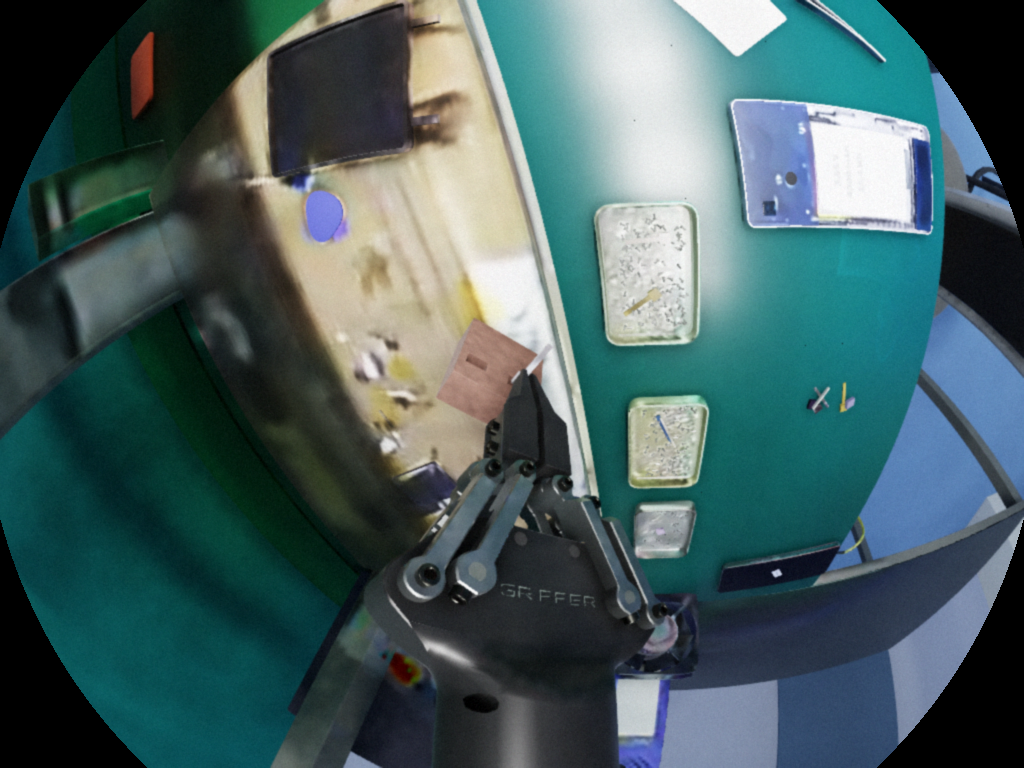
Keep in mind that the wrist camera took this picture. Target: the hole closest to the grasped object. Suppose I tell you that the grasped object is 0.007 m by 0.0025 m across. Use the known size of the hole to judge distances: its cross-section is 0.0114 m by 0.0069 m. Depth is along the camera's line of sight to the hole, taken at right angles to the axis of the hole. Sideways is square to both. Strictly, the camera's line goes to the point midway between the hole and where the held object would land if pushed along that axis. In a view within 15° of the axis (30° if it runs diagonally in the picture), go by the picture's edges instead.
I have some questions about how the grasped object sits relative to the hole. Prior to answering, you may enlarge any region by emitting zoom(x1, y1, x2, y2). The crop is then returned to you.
zoom(460, 310, 560, 410)
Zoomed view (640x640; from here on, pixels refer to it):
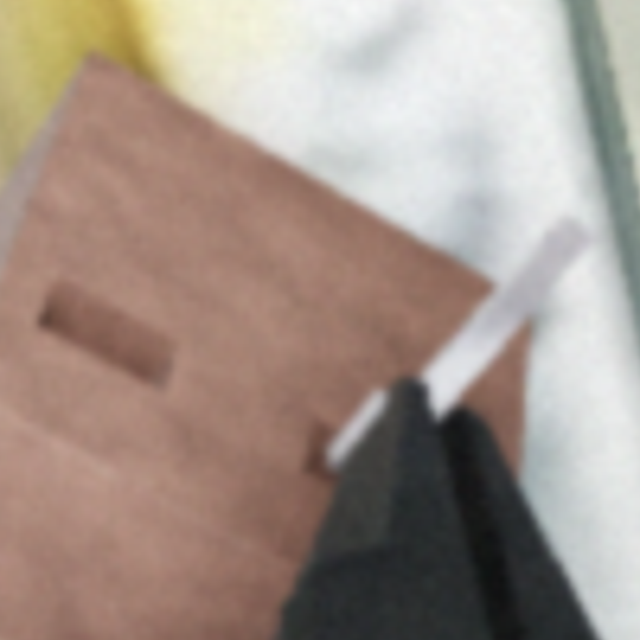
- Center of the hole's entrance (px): [367, 476]
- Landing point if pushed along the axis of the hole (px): [342, 505]
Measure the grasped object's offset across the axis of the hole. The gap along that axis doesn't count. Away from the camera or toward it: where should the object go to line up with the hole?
Away from it
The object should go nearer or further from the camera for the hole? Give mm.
Further, 5 mm.
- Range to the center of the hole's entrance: 18.8 cm
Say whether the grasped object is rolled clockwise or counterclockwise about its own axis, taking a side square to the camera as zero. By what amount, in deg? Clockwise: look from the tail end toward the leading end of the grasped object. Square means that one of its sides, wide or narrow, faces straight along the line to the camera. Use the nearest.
Can't tell exactly from this view: probably between 7.0° counterclockwise and 37.0° counterclockwise. A closer look or another angle would help.
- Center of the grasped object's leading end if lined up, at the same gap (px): [393, 446]
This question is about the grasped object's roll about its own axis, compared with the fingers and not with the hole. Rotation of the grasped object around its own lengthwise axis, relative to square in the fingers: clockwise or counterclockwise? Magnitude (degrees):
Can't tell exactly from this view: probably between 20.0° clockwise and 11.0° counterclockwise. A closer look or another angle would help.
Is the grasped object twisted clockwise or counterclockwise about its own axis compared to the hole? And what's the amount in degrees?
Unclear from this view: probably between 11.0° clockwise and 19.0° counterclockwise. I'd look again from closer, or from another side.
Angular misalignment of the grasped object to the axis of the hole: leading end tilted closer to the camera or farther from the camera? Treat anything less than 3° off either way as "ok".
ok
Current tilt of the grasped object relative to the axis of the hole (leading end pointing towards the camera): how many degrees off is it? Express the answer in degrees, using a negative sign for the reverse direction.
+1.6
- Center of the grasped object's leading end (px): [367, 475]
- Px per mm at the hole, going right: 12.4
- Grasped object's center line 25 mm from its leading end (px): [556, 258]
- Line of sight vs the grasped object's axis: 56.4°
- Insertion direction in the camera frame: [-0.52, 0.62, 0.58]
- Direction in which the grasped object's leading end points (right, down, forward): [-0.54, 0.63, 0.56]
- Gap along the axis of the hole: 4 mm
